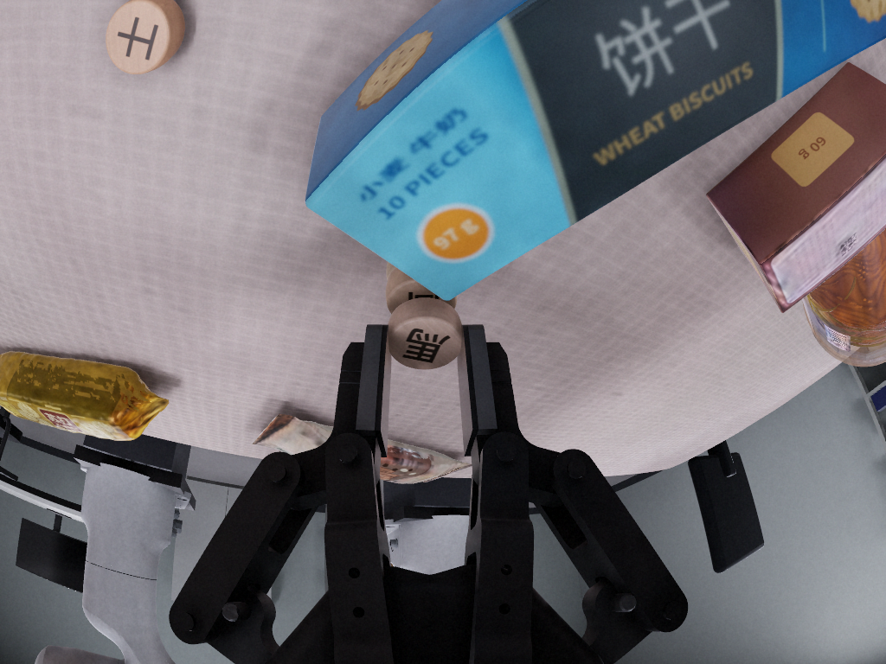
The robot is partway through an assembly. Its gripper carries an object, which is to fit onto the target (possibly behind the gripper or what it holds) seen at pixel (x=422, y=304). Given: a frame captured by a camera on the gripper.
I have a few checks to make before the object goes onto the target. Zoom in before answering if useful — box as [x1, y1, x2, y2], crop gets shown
[350, 230, 490, 370]
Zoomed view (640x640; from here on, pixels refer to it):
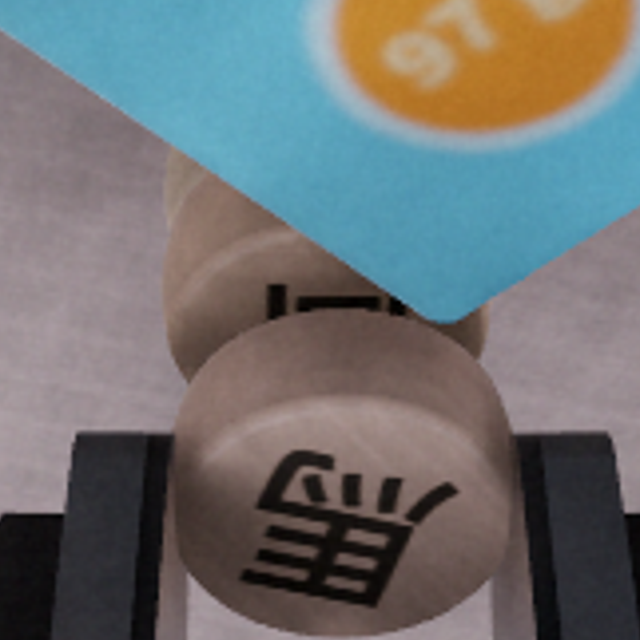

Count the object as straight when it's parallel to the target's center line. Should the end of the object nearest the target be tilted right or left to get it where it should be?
left

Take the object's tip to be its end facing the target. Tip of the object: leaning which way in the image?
Right

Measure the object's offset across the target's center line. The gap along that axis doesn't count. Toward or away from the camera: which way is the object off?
Away from the camera

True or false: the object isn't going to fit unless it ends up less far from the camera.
True

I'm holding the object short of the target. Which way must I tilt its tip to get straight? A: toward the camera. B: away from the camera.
A

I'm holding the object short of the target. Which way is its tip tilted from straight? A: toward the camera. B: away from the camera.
B

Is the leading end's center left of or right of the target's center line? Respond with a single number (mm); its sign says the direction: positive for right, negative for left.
1

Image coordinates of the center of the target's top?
(329, 341)

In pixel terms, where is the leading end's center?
(341, 430)

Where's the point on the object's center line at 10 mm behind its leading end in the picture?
(342, 526)

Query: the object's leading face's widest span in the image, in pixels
331 px

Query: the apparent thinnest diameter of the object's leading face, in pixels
242 px

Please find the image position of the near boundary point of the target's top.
(322, 227)

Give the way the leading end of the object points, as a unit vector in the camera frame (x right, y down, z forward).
[-0.05, -0.69, 0.72]

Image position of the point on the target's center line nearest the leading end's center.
(332, 408)

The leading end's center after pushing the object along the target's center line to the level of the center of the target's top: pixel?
(337, 362)
